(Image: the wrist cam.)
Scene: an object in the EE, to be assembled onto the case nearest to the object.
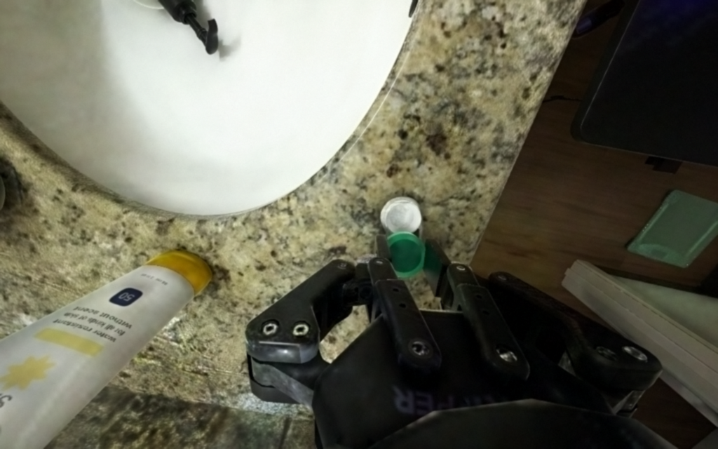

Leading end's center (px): [402, 252]
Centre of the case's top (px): [402, 219]
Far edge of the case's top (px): [407, 235]
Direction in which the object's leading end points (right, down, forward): [0.01, -0.15, 0.99]
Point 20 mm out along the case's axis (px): [407, 230]
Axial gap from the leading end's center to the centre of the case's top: 14 mm
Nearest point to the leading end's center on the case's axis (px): [405, 226]

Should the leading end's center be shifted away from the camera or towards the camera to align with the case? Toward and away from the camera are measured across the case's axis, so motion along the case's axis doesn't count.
Towards

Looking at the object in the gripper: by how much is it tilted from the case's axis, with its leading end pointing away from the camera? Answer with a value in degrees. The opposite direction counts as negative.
12

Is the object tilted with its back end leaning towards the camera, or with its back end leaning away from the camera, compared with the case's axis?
Towards
